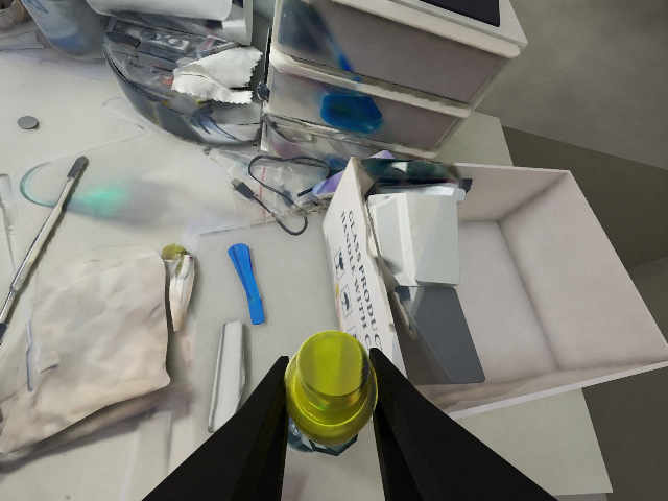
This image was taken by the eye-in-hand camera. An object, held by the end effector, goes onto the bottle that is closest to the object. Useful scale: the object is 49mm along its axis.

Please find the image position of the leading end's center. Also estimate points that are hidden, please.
(328, 398)
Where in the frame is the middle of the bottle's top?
(332, 420)
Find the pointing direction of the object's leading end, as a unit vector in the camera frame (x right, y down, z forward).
[-0.03, 0.56, 0.83]
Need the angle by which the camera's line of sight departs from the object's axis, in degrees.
9
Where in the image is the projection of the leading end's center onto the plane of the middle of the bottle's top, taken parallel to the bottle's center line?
(321, 398)
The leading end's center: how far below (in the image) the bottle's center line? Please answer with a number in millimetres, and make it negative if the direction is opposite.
-7.5
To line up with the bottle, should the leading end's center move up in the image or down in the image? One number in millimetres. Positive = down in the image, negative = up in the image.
7.5
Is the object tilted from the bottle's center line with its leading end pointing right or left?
right
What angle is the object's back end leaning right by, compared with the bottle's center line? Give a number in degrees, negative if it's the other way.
-13
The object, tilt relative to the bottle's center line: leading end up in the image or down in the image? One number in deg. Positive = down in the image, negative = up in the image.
9
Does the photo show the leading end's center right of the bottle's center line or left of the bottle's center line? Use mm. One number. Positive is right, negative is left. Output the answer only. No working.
-4.3
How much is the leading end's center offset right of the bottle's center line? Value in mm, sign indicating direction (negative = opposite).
-4.3
